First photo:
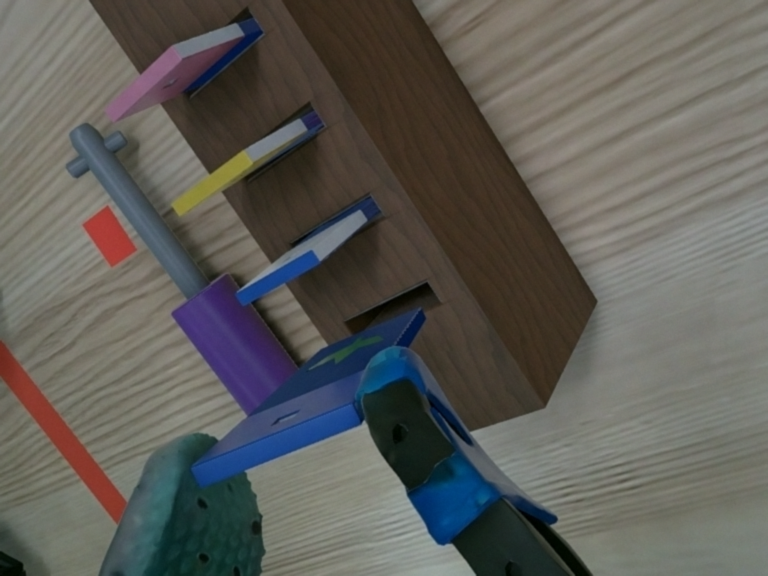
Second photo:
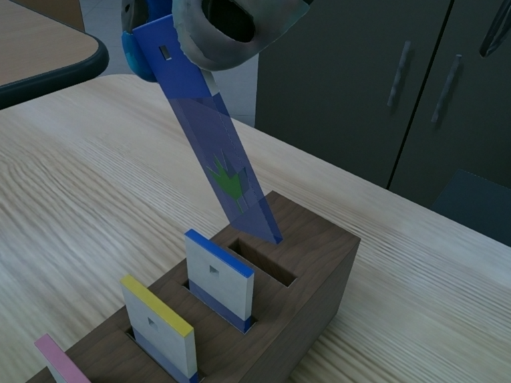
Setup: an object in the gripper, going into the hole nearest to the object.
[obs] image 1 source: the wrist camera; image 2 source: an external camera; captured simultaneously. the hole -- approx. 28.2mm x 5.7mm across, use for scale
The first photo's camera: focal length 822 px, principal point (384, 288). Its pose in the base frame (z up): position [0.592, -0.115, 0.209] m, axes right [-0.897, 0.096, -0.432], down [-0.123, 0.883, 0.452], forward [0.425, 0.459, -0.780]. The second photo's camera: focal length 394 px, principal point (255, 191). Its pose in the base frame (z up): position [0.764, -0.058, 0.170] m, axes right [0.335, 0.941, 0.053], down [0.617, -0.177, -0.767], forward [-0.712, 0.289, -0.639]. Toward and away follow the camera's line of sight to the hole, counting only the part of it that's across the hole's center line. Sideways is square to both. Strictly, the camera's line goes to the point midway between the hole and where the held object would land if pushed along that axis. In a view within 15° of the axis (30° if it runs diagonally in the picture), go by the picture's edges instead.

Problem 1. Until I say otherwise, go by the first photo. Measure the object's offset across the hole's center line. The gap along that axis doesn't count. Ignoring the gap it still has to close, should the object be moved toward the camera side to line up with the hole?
No
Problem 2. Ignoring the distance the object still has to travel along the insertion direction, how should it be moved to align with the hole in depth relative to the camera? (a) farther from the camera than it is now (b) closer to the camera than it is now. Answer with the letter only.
a
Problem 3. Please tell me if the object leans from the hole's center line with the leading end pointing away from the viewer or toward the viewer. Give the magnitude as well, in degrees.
Away, 26°
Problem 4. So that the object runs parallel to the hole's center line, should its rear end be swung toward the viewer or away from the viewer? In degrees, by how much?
Away, 26°
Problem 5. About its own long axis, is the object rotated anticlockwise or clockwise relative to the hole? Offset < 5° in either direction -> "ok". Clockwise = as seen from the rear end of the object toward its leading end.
Clockwise
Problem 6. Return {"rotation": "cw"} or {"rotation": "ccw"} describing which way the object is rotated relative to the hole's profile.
{"rotation": "cw"}
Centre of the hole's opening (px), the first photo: (388, 313)
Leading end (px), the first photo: (372, 334)
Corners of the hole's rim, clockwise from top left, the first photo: (340, 321), (425, 281), (440, 303), (355, 342)
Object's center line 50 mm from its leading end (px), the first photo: (319, 394)
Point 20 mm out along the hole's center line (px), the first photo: (350, 355)
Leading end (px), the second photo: (256, 233)
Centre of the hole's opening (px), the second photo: (262, 261)
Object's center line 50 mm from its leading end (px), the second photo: (196, 107)
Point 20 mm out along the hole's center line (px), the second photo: (265, 223)
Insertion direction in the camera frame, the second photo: [-0.05, 0.77, 0.64]
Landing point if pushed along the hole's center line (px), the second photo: (254, 257)
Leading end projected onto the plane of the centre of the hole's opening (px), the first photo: (397, 306)
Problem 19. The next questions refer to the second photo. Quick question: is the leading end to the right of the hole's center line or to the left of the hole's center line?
Left
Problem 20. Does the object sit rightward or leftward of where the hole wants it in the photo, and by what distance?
Leftward, 3 mm
